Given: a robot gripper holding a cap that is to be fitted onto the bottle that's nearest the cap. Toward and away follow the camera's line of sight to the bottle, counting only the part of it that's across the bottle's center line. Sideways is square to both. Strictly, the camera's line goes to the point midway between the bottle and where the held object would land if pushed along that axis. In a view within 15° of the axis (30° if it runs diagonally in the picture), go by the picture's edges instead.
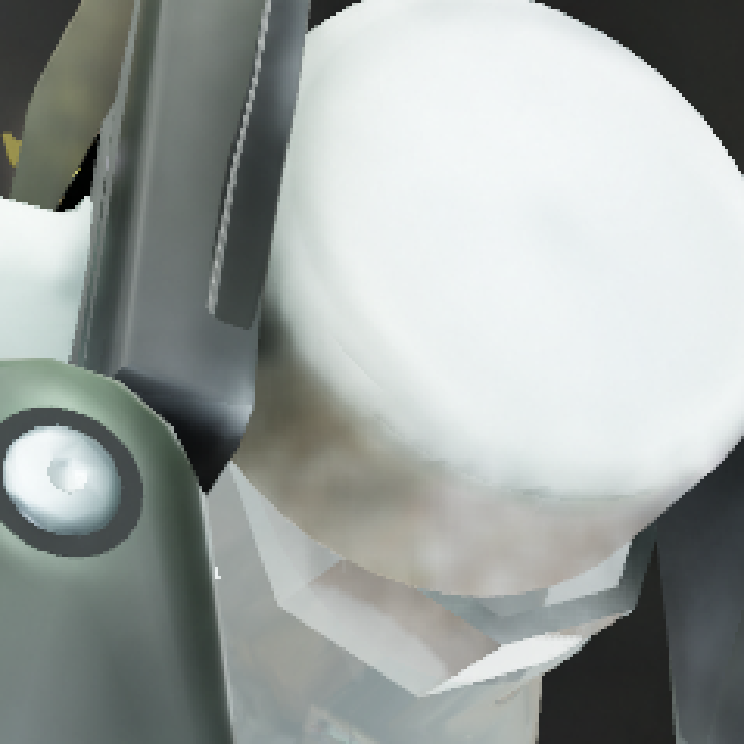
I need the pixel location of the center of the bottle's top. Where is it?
[494, 427]

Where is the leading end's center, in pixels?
[433, 331]

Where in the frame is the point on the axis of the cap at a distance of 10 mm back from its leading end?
[516, 237]

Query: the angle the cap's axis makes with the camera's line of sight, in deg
38.1

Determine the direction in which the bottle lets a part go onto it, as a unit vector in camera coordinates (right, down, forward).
[-0.55, 0.52, 0.65]

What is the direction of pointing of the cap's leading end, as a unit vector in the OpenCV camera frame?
[-0.43, 0.57, 0.70]

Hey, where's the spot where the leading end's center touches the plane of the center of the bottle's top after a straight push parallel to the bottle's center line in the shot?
[396, 361]

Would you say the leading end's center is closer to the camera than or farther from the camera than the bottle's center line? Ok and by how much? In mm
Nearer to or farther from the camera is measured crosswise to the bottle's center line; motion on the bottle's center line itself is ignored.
3 mm closer

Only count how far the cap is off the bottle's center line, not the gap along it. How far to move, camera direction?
3 mm away from the camera.

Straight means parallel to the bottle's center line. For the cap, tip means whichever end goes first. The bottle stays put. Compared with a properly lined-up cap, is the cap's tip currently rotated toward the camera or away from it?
The tip is rotated 5.0° away from the camera.

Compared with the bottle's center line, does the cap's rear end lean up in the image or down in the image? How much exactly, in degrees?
6.1° up

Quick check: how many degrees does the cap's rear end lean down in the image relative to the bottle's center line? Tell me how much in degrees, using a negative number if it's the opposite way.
-6.1
